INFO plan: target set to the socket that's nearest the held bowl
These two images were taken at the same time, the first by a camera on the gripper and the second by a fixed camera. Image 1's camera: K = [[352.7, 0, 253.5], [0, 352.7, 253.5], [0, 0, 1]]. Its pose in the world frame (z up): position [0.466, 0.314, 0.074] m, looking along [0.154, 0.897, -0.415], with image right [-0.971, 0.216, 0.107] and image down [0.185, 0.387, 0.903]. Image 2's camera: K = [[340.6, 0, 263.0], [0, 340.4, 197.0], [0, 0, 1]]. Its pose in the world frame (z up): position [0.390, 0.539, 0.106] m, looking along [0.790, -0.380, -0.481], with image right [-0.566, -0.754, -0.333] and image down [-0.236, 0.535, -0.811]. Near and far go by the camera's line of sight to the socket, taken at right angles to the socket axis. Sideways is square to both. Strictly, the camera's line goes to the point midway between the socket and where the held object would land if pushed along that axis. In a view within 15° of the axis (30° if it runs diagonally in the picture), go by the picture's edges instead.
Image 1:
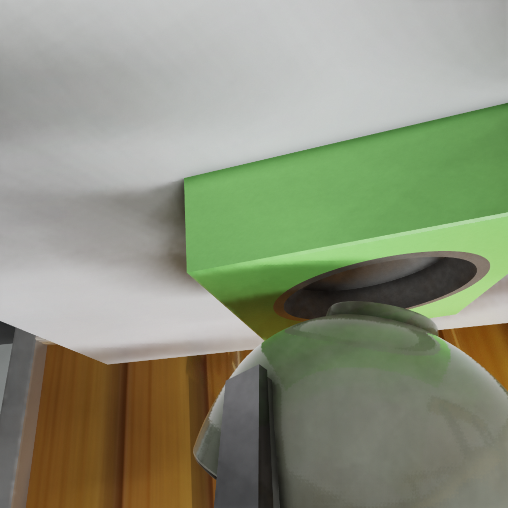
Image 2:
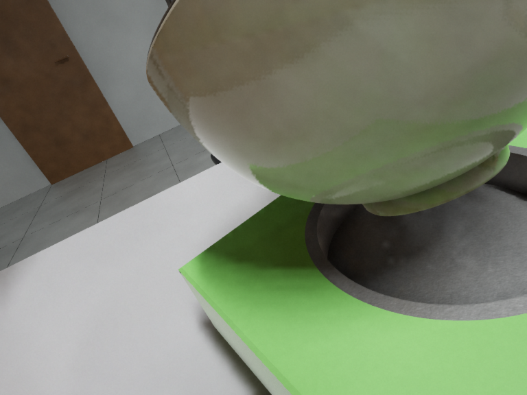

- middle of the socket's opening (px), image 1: (374, 295)
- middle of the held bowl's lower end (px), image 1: (380, 318)
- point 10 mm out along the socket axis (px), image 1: (380, 319)
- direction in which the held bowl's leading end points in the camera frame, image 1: [0.26, -0.90, 0.36]
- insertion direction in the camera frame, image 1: [-0.11, -0.90, 0.42]
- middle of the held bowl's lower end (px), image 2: (431, 181)
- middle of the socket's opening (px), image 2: (433, 207)
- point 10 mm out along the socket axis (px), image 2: (430, 180)
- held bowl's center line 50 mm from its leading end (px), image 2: (355, 25)
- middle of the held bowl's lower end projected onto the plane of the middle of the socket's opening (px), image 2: (434, 207)
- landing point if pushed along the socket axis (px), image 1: (374, 295)
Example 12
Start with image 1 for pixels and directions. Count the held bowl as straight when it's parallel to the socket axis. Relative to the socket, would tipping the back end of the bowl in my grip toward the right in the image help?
Yes
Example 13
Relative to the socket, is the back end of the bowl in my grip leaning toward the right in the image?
No
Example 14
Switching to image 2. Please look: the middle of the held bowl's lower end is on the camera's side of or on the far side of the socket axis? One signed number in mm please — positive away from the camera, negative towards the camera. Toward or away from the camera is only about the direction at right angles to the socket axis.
0.1
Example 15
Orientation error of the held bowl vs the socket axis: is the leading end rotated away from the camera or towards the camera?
towards
